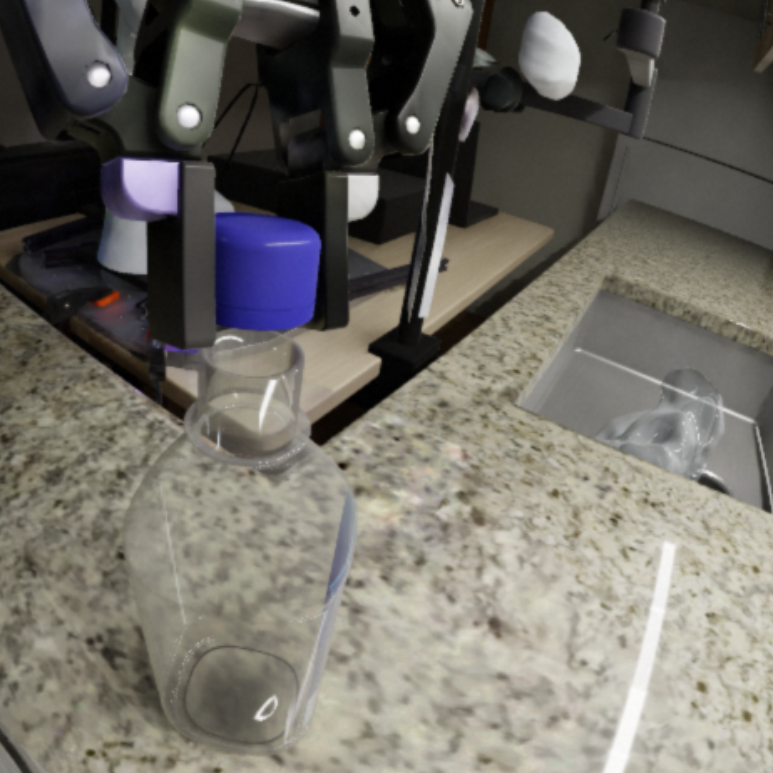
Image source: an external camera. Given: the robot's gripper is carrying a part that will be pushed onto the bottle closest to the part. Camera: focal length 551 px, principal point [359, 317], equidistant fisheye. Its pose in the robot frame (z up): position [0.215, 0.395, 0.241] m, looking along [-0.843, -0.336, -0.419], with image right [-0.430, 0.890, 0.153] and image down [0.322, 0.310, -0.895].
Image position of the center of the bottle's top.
[251, 352]
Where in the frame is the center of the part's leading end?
[248, 307]
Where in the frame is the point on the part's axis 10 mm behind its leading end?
[252, 265]
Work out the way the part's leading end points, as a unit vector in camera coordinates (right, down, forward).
[-0.16, 0.94, 0.31]
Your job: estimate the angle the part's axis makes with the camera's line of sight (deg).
72
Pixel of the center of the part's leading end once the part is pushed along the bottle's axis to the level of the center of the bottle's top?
[245, 348]
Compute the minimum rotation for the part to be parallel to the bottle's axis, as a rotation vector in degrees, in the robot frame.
[-3, 6, 0]
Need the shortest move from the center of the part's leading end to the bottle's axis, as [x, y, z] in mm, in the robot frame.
[0.4, 2.2, 0.0]
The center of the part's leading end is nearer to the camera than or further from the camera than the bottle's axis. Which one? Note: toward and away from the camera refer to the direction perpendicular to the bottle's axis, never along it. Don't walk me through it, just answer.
Further
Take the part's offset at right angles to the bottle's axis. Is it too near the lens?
No
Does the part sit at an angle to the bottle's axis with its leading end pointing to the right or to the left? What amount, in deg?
1° left
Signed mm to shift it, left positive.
-1.6 mm
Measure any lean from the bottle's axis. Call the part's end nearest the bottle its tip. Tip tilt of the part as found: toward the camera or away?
As found, the tip is tilted 7° toward the camera.
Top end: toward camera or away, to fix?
toward
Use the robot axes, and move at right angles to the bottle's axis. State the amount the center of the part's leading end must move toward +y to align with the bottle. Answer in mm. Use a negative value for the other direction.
+2.2
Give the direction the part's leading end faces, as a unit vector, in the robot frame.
[0.11, 0.05, -0.99]
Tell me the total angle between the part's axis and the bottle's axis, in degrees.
7
